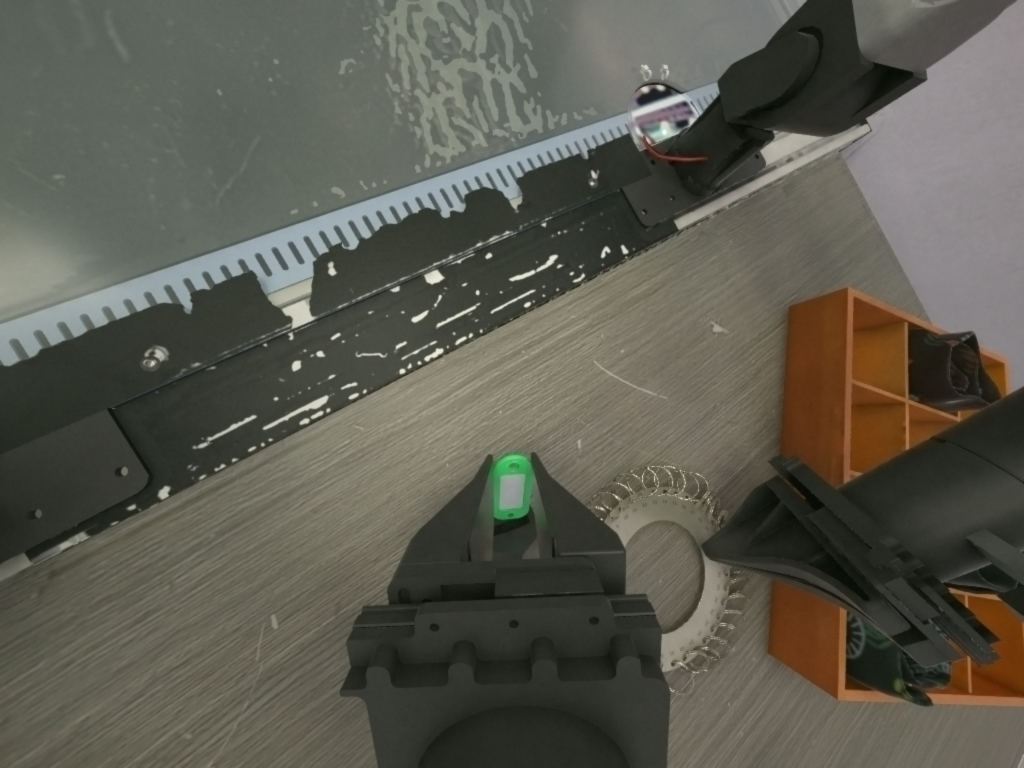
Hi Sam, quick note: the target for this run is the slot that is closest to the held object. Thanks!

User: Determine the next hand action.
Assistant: Tilt the held object's back end 5° left, pivoting on its leading end. Twist it 12° counterclockwise, as seen from its back end. Shift the held object 3.0 mm away from the camera. Then push it straight in.
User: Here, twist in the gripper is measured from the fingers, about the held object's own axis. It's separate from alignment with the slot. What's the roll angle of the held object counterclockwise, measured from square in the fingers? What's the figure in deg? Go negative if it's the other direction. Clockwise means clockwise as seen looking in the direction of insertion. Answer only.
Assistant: 7
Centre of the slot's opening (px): (509, 525)
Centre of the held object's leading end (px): (510, 517)
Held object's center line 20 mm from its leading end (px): (511, 495)
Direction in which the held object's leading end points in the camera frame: [-0.04, 0.86, 0.50]
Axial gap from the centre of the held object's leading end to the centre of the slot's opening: 11.7 mm
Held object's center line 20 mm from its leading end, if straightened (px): (508, 495)
